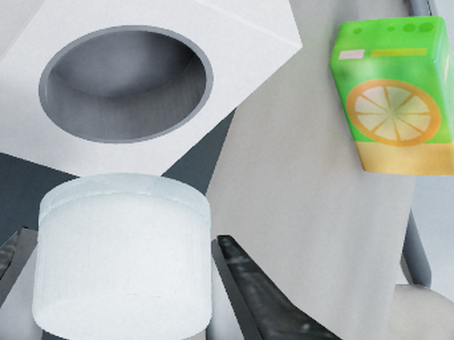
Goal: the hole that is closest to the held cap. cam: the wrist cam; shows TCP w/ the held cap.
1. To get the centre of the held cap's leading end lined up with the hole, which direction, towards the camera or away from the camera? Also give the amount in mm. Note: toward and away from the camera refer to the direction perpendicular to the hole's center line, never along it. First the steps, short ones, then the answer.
Leading end at (124, 212), hole at (126, 89)
Gap along the axis ≈ 24.7 mm
Pushed straight in, it lands at (116, 111)
Its miss has a component of 20.9 px away from the camera
Scale that way ≈ 3.19 px/mm
Offset = 20.9 / 3.19 = 6.6 mm
So: Towards, 6.6 mm
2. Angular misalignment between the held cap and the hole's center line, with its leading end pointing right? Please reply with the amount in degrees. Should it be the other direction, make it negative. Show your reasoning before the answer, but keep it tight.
Leading end at (124, 212)
20 mm back along its center line: (122, 318)
If it were straight, that would be at (132, 312)
The difference has a component of 10.9 px left
At about 5.83 px/mm, that's 10.9 / 5.83 = 1.9 mm
Its rear end leans asin(1.9 / 20) = 5° that way, so its leading end points right
So: 5
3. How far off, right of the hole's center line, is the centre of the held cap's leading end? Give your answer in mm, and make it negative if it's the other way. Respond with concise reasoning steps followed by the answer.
Leading end at (124, 212), hole at (126, 89)
Gap along the axis ≈ 24.7 mm
Pushed straight in, it lands at (116, 111)
Its miss has a component of 11.3 px left
Scale that way ≈ 4.89 px/mm
Offset = 11.3 / 4.89 = 2.3 mm
So: -2.3
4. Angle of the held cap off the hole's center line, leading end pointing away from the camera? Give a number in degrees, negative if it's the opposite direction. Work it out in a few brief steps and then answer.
If it were straight, the held cap would be seen about 57° from end-on
It's seen about 66° from end-on
Its rear end leans 66 - 57 = 9° away from the camera, so its leading end points towards the camera
So: -9
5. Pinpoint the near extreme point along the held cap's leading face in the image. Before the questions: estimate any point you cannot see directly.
(119, 172)
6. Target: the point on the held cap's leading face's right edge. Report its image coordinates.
(211, 212)
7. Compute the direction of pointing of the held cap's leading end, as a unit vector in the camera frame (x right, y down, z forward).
[0.03, -0.85, 0.53]
